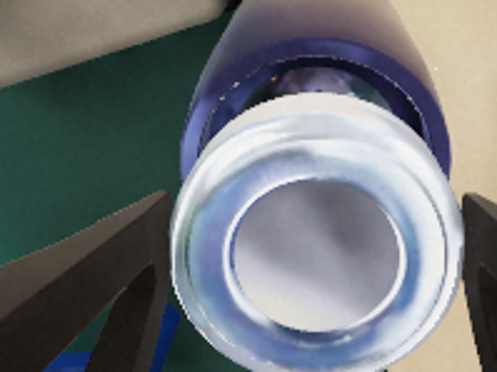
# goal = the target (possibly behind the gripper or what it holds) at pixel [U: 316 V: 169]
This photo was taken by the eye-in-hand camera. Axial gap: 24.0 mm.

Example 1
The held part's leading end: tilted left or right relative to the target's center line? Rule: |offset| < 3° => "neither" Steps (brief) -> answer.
Leading end at (317, 223)
10 mm back along its center line: (316, 246)
If it were straight, that would be at (317, 251)
The difference has a component of 0.3 px left
At about 4.86 px/mm, that's 0.3 / 4.86 = 0.1 mm
Its back end leans asin(0.1 / 10) = 1° that way, so its leading end points right
Answer: neither
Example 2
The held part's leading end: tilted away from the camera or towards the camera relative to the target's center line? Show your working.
Leading end at (317, 223)
10 mm back along its center line: (316, 246)
If it were straight, that would be at (317, 251)
The difference has a component of 4.4 px towards the camera
At about 4.15 px/mm, that's 4.4 / 4.15 = 1.1 mm
Its back end leans asin(1.1 / 10) = 6° that way, so its leading end points away from the camera
Answer: away
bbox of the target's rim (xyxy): [198, 56, 433, 266]
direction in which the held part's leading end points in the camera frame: [0.00, -0.20, 0.98]
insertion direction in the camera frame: [0.00, -0.30, 0.95]
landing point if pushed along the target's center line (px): (317, 171)
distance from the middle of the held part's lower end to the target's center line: 0.7 mm
